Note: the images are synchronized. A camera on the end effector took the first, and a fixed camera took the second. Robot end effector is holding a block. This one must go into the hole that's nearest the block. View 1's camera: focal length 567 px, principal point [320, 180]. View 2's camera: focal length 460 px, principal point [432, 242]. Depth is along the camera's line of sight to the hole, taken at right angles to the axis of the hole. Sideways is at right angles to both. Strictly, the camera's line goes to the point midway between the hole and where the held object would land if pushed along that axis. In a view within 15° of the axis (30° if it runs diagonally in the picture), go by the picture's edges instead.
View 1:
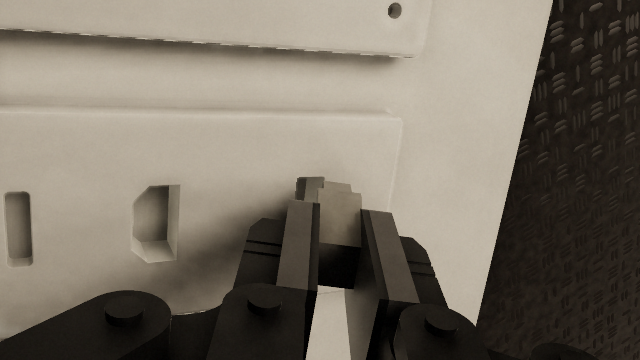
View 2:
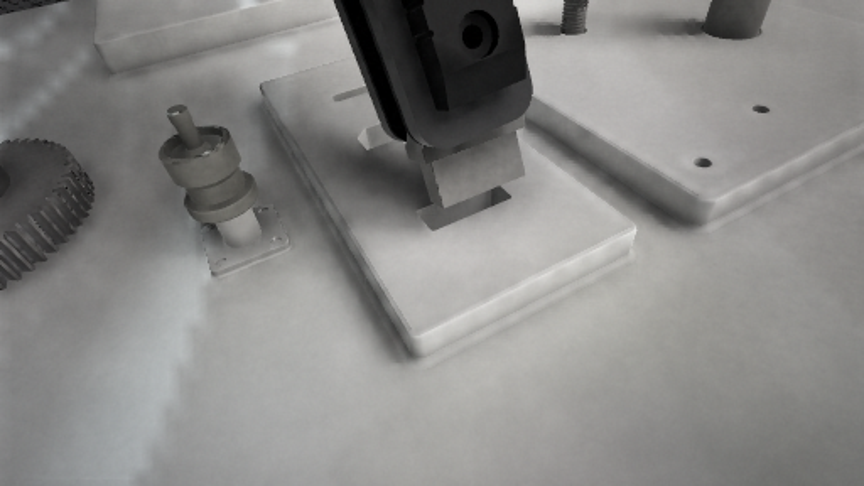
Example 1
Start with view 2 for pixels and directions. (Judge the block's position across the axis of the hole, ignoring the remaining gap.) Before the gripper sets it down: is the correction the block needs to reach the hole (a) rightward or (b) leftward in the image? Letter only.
b
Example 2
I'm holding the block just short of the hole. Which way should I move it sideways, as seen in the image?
Left.
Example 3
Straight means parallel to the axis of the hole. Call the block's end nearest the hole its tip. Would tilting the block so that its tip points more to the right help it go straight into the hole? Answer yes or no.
no
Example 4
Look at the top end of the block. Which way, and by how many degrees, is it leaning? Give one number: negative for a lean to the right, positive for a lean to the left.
+12.3°
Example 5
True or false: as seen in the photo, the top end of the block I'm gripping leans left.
True
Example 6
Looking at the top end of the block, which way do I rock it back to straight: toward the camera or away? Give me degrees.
Toward the camera, 21.2°
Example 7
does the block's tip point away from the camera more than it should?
no
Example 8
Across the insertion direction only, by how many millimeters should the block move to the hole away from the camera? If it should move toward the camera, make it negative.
+3 mm
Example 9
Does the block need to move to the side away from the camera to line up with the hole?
Yes
